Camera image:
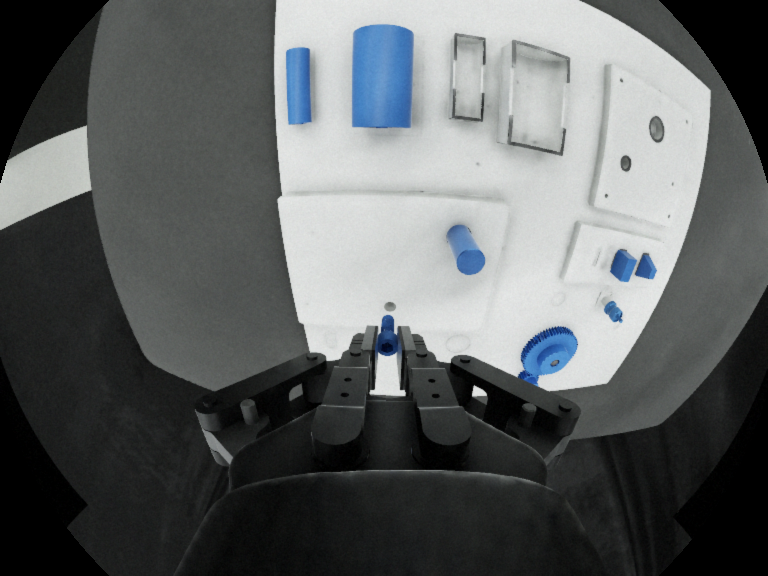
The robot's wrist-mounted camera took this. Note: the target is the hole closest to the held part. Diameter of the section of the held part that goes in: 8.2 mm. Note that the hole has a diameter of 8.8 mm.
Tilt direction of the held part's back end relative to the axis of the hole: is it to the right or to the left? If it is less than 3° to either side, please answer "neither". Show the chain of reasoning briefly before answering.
Leading end at (388, 320)
20 mm back along its center line: (387, 338)
If it were straight, that would be at (386, 341)
The difference has a component of 0.9 px to the right
At about 1.69 px/mm, that's 0.9 / 1.69 = 0.5 mm
Its back end leans asin(0.5 / 20) = 1° that way, so its leading end points to the left
=> neither
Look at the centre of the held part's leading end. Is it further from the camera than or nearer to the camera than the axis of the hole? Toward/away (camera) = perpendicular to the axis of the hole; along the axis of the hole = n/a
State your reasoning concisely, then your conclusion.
Leading end at (388, 320), hole at (390, 306)
Gap along the axis ≈ 26.4 mm
Pushed straight in, it lands at (389, 296)
Its miss has a component of 10.0 px nearer to the camera
Scale that way ≈ 1.1 px/mm
Offset = 10.0 / 1.1 = 9.1 mm
=> Nearer
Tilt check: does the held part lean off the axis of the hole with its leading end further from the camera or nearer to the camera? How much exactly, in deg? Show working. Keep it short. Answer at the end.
If it were straight, the held part would be seen about 40° from end-on
It's seen about 34° from end-on
Its back end leans 40 - 34 = 6° nearer to the camera, so its leading end points further from the camera
=> 6° further
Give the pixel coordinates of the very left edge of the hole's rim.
(384, 306)
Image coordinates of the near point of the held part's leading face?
(388, 314)
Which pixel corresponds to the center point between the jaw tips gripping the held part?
(387, 345)
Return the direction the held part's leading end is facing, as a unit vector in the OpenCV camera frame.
[0.03, -0.45, 0.89]
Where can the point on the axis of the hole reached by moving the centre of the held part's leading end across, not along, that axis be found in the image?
(388, 330)
